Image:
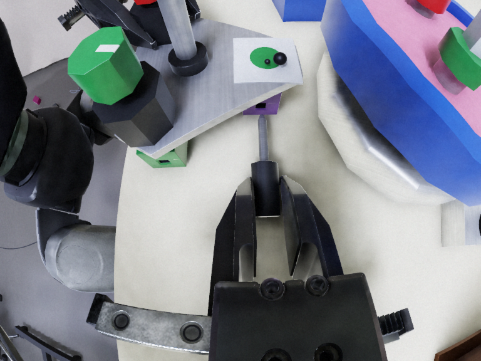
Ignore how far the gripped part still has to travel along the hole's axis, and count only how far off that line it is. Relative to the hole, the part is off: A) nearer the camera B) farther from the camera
A
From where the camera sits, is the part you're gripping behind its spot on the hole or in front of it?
In front
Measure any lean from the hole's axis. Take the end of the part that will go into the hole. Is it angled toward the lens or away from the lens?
Toward the lens
